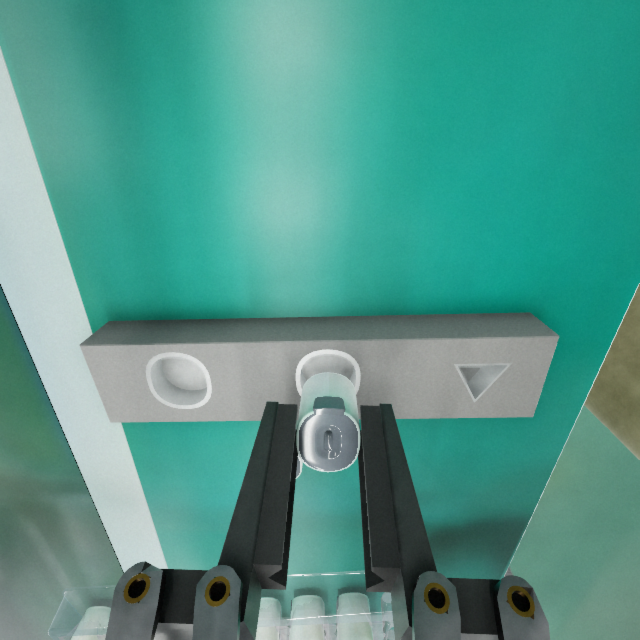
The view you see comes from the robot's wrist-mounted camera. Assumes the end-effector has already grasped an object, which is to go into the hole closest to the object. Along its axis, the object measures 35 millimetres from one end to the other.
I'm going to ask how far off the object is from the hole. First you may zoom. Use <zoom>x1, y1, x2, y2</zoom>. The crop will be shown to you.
<zoom>220, 300, 430, 510</zoom>
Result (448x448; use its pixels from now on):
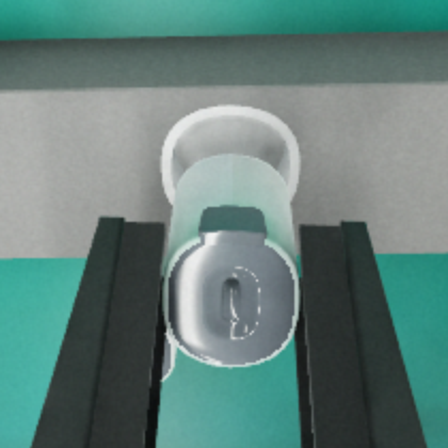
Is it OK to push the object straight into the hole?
No. Tilt the object's tail end 12 degrees away from the viewer, pivoting on its leading end. Shift the object 4.9 mm toward the viewer. Then push it straight in.
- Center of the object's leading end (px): [231, 213]
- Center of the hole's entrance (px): [230, 169]
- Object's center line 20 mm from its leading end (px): [231, 259]
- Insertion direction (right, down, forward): [0.01, -0.45, 0.89]
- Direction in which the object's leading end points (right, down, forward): [0.03, -0.25, 0.97]
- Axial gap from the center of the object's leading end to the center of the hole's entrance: 10.3 mm
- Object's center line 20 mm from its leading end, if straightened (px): [232, 276]
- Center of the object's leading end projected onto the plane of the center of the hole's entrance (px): [231, 186]
